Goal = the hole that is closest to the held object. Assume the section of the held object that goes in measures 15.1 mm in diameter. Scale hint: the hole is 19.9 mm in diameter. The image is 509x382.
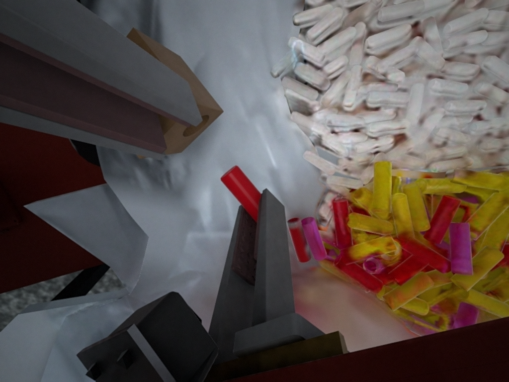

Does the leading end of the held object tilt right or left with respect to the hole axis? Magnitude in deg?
left, 1°

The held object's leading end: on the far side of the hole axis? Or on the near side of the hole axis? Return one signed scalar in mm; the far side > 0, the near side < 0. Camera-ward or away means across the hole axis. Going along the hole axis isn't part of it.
9.4

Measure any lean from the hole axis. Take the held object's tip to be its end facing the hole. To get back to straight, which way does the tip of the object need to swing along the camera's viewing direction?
Away from the camera
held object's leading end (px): (228, 171)
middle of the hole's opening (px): (196, 126)
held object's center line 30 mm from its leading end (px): (256, 205)

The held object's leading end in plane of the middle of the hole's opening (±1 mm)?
no
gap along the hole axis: 33.2 mm
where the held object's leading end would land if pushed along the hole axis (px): (196, 131)
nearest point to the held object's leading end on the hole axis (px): (230, 168)
